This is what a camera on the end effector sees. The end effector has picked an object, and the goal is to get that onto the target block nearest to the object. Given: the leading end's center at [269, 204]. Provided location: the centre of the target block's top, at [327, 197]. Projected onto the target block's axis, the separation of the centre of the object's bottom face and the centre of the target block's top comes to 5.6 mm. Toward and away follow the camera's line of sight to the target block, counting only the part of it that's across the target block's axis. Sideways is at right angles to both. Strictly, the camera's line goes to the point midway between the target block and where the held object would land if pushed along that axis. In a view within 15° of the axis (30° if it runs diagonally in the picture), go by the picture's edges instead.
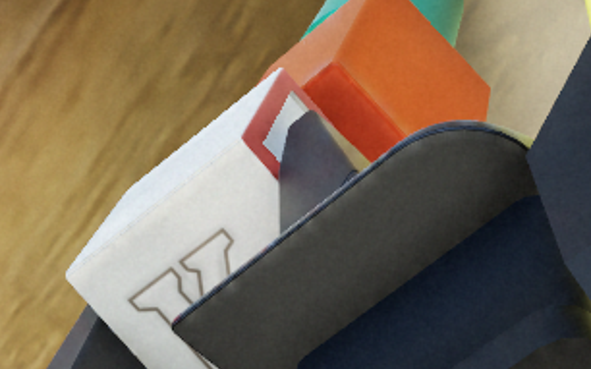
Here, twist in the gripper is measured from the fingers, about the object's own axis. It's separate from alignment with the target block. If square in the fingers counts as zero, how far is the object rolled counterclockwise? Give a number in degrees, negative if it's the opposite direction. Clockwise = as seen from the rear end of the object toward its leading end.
-1

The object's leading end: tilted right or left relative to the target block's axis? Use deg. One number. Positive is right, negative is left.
-1

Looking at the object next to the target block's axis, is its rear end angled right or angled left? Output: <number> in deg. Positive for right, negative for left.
1

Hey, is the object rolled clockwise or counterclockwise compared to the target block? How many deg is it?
1 degree clockwise

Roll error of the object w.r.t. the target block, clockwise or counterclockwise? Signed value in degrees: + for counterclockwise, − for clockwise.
-1

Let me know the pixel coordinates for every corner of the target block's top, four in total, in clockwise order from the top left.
[186, 180], [334, 57], [475, 214], [320, 328]

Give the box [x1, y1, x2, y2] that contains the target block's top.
[186, 57, 475, 328]

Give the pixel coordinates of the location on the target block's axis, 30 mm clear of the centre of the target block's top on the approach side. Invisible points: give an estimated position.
[288, 284]

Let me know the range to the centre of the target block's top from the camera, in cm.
19.5 cm

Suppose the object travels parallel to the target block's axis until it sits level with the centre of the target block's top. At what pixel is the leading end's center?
[277, 190]

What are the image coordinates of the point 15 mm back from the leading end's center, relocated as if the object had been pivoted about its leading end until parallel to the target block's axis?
[246, 246]

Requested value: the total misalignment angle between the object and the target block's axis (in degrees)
1
